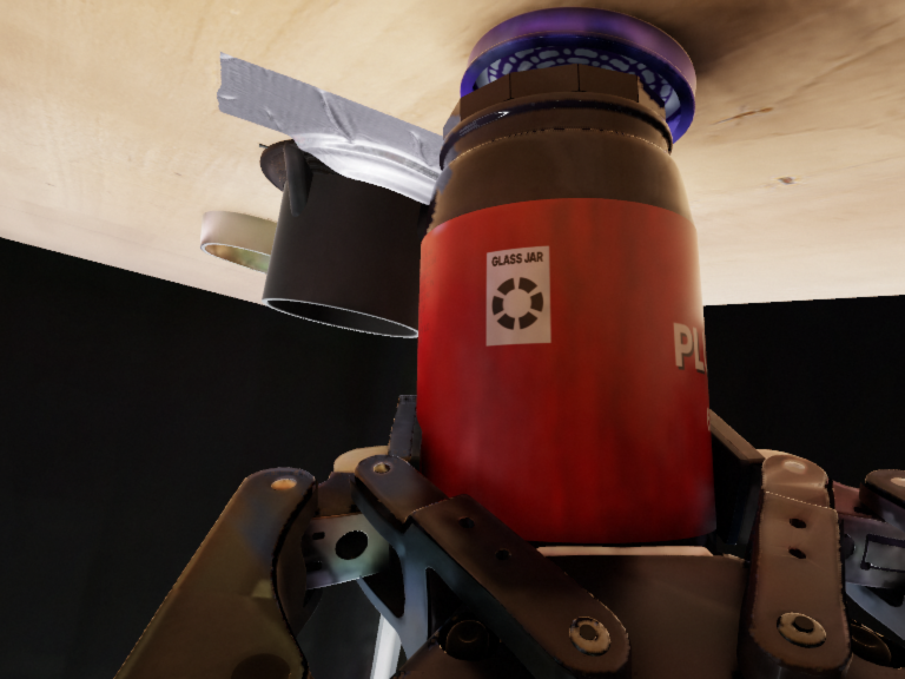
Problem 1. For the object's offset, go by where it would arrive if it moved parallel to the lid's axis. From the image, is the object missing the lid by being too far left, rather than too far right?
Yes
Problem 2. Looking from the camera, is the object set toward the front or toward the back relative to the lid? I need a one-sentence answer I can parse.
It is set toward the front.
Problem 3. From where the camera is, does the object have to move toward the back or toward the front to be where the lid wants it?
back
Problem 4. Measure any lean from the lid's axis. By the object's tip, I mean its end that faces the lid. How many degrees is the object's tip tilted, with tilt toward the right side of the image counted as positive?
-10.3°
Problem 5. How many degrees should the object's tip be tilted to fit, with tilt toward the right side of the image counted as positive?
10.3°
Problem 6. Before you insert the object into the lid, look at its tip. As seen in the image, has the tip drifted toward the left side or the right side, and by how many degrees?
The left side, 10.3 degrees
